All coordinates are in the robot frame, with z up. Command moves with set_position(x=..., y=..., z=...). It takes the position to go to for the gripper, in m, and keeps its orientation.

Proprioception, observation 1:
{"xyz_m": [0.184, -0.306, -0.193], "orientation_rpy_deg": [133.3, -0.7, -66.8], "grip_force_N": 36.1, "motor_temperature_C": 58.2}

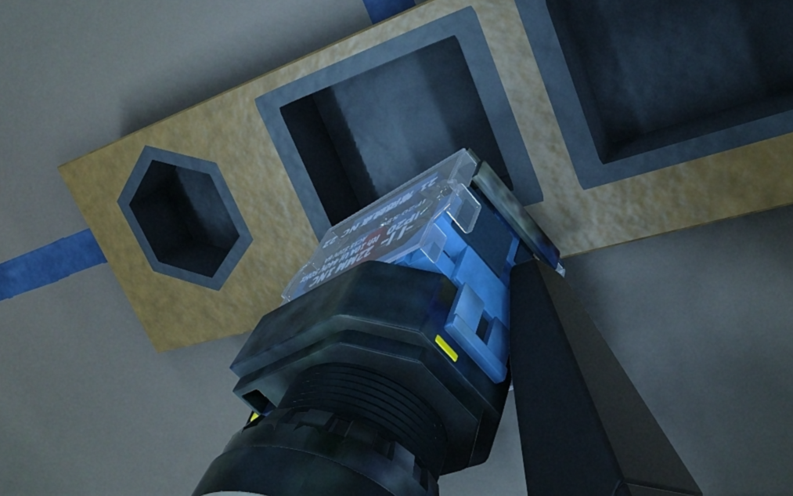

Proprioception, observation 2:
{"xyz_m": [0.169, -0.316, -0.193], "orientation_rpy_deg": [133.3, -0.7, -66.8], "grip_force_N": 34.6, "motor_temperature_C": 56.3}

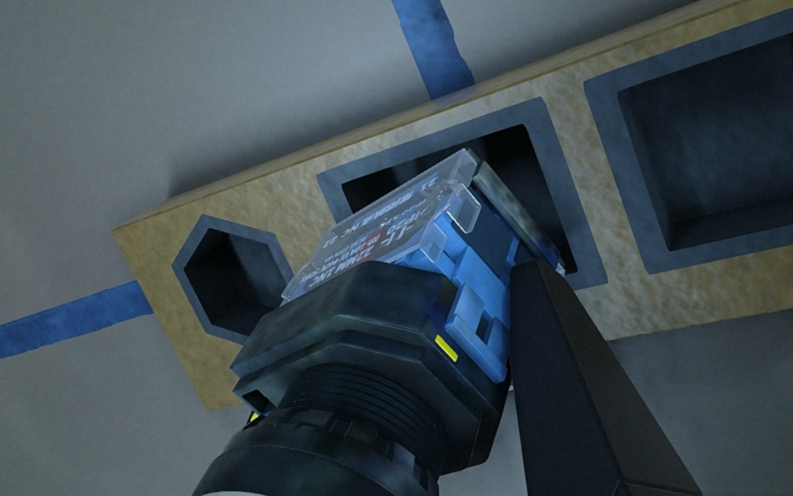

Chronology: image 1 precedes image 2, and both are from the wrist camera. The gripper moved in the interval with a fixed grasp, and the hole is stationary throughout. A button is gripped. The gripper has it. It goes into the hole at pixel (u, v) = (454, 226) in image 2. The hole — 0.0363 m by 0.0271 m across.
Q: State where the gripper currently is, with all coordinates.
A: [0.169, -0.316, -0.193]
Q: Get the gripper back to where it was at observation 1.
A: set_position(x=0.184, y=-0.306, z=-0.193)
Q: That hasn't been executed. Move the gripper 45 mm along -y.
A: set_position(x=0.169, y=-0.361, z=-0.193)
